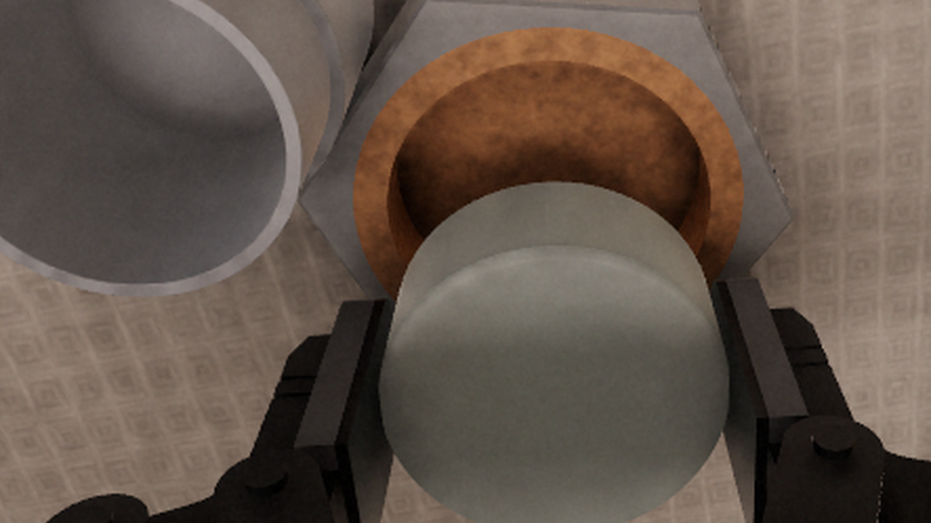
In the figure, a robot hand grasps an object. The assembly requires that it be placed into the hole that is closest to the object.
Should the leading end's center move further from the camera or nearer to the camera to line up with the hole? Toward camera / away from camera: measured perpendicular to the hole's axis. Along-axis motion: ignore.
Nearer
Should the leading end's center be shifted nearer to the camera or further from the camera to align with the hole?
Nearer
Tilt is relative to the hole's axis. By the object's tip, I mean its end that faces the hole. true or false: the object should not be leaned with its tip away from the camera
true
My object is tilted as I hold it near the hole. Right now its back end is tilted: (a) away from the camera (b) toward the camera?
b
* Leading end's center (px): (554, 321)
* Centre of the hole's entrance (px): (550, 210)
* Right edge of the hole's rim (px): (710, 205)
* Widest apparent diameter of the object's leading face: 313 px
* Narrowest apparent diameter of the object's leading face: 265 px
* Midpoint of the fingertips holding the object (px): (554, 351)
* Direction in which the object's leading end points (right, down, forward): [-0.06, -0.41, 0.91]
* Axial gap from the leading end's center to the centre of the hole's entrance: 8.3 mm
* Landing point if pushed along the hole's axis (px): (553, 292)
